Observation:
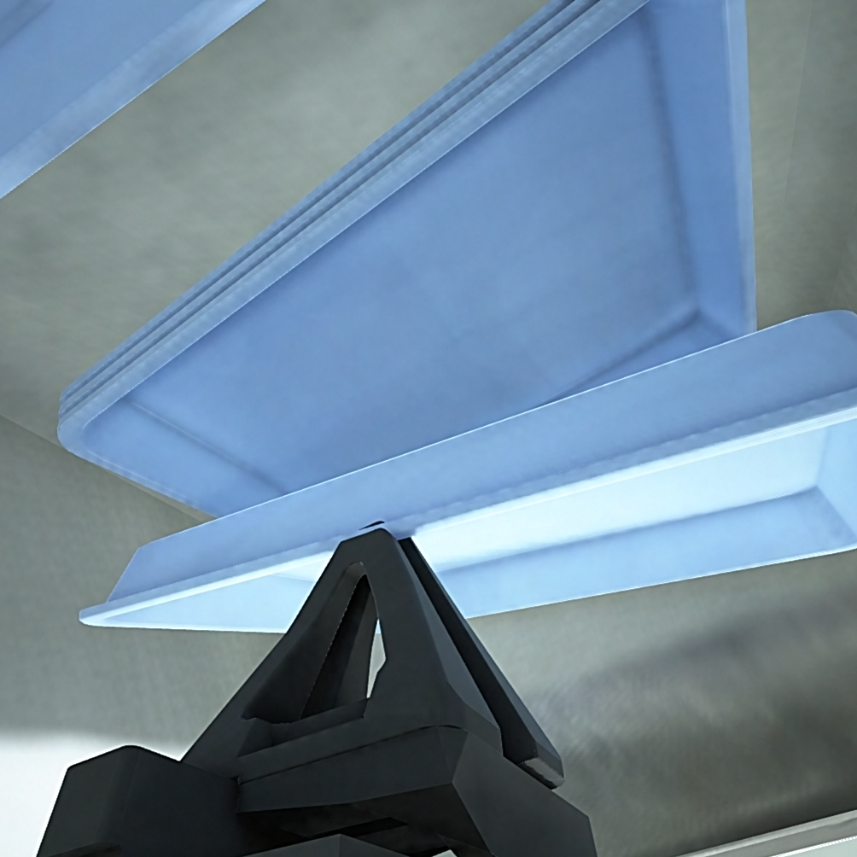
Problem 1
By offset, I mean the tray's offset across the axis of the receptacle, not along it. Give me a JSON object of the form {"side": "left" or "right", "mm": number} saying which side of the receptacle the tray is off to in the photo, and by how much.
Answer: {"side": "right", "mm": 1.1}
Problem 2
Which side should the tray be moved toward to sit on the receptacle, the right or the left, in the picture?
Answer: left
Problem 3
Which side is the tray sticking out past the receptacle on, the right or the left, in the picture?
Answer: right
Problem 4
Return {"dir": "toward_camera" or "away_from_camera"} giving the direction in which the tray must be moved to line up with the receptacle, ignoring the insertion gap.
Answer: {"dir": "toward_camera"}
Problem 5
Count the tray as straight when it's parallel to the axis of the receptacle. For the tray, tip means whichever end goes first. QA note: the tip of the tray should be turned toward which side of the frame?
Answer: Left
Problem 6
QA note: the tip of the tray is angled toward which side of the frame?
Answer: Right
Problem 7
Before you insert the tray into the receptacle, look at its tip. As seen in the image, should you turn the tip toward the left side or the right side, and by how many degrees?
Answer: The left side, 10 degrees
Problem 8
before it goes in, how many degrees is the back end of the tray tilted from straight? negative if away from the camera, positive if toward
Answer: -12°
